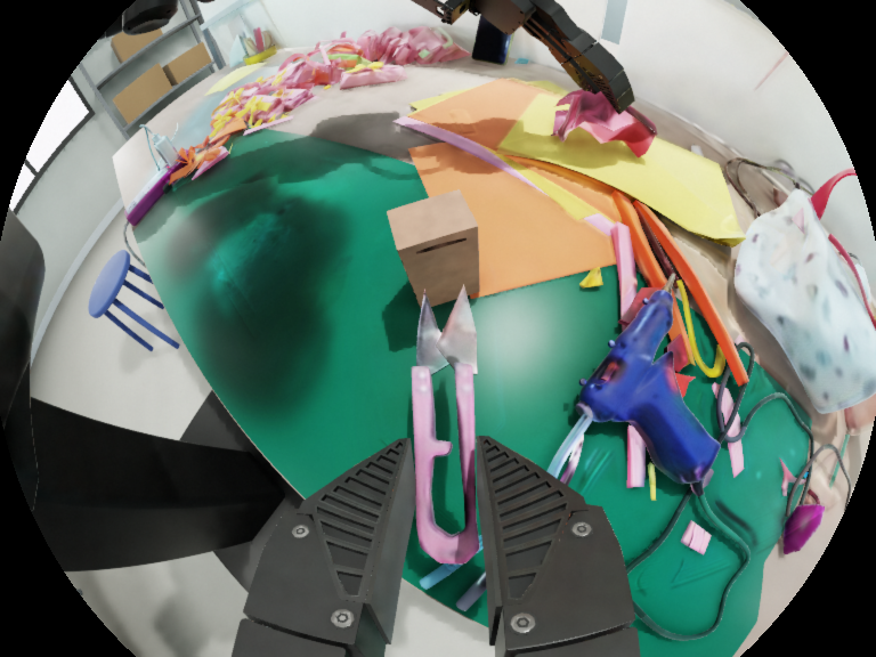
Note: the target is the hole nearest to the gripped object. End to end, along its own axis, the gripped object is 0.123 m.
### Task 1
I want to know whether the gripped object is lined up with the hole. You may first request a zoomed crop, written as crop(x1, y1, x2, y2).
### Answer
crop(290, 200, 580, 490)
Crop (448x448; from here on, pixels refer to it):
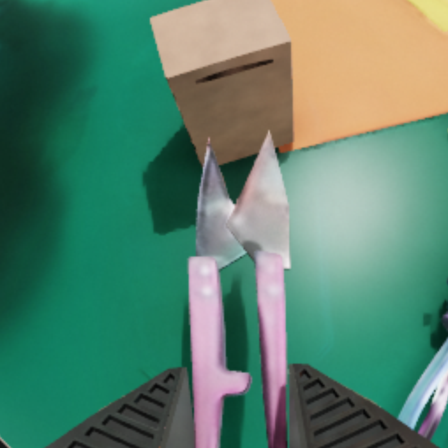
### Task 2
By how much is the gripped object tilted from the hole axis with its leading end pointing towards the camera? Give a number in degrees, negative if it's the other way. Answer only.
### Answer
-8
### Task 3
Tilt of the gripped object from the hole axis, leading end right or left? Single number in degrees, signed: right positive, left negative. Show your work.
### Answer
Leading end at (238, 134)
50 mm back along its center line: (245, 283)
If it were straight, that would be at (289, 281)
The difference has a component of 41.4 px left
At about 3.65 px/mm, that's 41.4 / 3.65 = 11.3 mm
Its rear end leans asin(11.3 / 50) = 13° that way, so its leading end points right
Answer: 13
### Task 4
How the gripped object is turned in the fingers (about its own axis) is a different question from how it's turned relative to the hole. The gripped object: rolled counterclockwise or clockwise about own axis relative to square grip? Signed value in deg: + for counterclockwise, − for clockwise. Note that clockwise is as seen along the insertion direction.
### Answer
6
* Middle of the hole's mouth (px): (234, 70)
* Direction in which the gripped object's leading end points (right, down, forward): [-0.02, -0.87, 0.50]
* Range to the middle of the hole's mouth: 16.5 cm
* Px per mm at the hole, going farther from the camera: 1.8
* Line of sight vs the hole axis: 52 degrees
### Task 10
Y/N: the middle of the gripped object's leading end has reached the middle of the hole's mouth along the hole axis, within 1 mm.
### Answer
No
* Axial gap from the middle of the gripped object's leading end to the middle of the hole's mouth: 24.4 mm
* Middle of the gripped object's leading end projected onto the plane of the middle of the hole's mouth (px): (218, 78)
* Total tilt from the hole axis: 15 degrees
